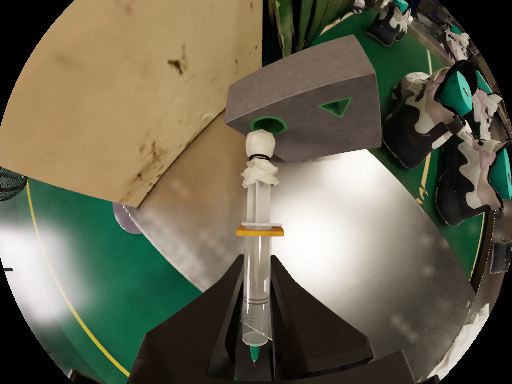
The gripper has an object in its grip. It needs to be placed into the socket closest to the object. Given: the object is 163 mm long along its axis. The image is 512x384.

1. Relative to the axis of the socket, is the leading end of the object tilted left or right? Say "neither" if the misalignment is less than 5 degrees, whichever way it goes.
neither
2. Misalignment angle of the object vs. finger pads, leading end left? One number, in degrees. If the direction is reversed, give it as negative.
0.1
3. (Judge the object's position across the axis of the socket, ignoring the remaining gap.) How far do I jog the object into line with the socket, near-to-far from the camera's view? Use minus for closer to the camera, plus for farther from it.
-2.0 mm
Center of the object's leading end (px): [260, 132]
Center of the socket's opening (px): [268, 126]
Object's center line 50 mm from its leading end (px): [259, 208]
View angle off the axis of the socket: 58.1 degrees
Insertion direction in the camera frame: [0.02, -0.98, 0.20]
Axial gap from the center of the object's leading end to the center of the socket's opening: 3.7 mm
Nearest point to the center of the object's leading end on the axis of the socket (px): [268, 131]
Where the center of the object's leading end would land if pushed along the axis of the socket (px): [260, 128]
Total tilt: 0.2 degrees
